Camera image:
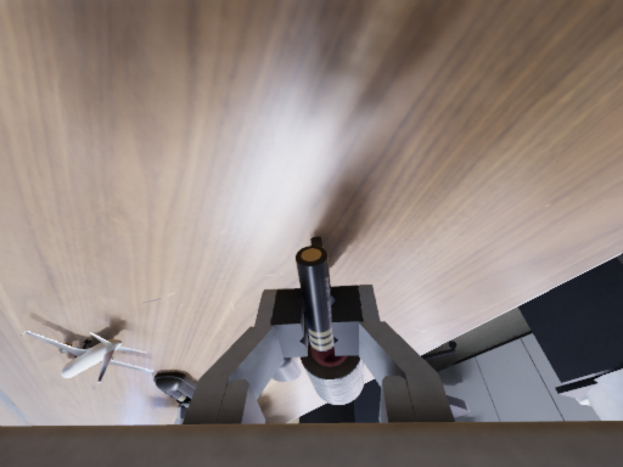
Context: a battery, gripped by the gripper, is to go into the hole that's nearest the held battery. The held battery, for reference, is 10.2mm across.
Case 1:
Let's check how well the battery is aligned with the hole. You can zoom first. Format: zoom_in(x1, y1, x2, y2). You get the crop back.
zoom_in(240, 250, 400, 410)
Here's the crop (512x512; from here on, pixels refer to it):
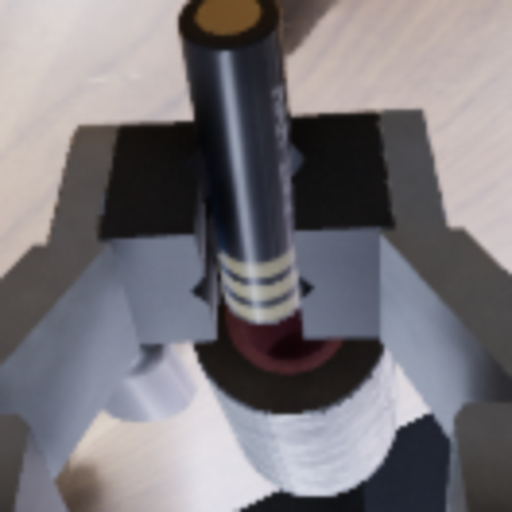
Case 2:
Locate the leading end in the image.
(265, 294)
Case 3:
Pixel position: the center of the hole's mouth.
(288, 307)
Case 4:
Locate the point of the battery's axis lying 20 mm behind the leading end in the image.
(250, 184)
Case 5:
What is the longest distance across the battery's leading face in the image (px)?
81
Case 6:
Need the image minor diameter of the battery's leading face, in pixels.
71
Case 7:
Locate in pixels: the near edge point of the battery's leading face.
(275, 329)
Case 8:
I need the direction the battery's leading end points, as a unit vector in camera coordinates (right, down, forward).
[0.11, 0.83, 0.55]
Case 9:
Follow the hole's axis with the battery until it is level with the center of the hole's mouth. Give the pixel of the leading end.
(282, 352)
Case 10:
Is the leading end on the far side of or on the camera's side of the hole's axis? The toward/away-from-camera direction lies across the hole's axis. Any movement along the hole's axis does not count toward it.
Camera's side
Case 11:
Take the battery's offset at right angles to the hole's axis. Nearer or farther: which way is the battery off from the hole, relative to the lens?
Nearer
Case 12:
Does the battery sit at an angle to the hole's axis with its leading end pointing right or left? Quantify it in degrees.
5.4 degrees left
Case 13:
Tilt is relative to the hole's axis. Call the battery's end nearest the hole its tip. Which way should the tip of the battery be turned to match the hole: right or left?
Right
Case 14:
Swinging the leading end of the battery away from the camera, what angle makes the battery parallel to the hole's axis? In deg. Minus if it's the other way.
9.8
